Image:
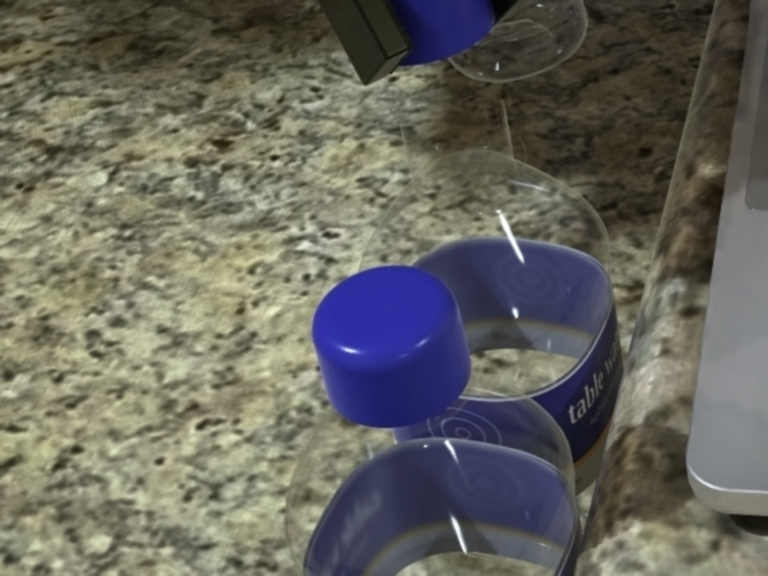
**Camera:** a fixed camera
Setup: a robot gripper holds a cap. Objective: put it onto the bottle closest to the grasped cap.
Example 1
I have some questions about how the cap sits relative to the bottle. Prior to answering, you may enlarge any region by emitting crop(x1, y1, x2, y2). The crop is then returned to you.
crop(330, 0, 540, 210)
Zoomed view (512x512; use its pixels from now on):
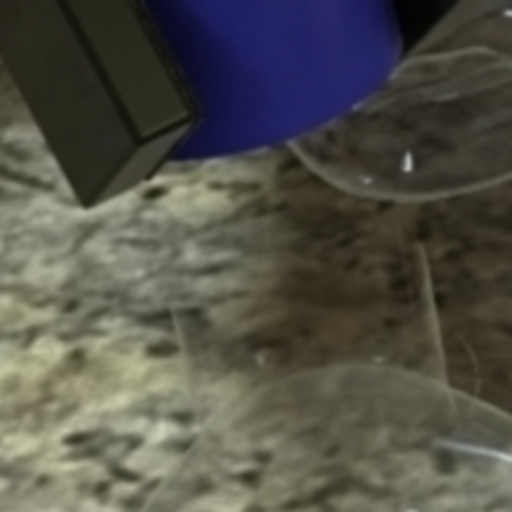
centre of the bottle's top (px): (298, 282)
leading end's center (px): (242, 82)
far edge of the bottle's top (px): (284, 209)
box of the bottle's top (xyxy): [171, 206, 427, 361]
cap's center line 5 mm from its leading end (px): (230, 35)
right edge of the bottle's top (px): (427, 255)
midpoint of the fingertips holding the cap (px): (299, 89)
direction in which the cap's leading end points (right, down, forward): [0.24, 0.81, 0.54]
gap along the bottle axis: 21 mm
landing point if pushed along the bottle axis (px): (278, 263)
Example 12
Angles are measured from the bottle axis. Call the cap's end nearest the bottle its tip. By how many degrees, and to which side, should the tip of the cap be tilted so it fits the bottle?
3° to the left
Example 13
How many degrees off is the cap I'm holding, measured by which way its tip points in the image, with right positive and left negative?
3°
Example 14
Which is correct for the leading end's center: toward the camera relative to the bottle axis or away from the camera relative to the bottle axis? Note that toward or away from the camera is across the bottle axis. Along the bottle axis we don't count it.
away
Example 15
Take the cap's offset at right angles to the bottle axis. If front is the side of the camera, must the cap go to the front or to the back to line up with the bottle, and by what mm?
To the front, 4 mm.
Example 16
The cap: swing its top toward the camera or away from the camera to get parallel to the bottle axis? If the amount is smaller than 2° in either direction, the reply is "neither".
toward
